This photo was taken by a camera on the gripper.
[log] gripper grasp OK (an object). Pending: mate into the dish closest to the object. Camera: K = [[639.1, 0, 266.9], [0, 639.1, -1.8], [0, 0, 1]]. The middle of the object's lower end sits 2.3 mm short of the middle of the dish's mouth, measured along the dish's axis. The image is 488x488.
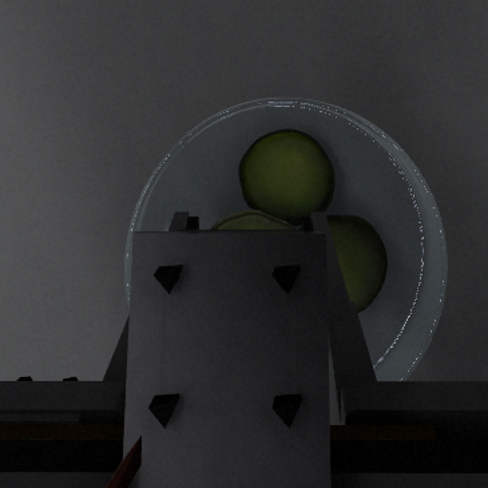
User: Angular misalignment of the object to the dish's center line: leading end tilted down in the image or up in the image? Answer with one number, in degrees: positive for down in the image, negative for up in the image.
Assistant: +1
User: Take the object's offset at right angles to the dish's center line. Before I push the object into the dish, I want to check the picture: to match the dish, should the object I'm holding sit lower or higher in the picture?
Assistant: lower
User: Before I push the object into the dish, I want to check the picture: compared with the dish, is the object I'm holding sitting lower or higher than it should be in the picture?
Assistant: higher
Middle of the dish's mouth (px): (288, 262)
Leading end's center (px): (249, 261)
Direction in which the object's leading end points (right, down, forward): [0.00, 0.16, 0.99]
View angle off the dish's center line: 15°
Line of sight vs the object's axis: 13°
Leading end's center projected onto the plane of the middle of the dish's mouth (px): (249, 259)
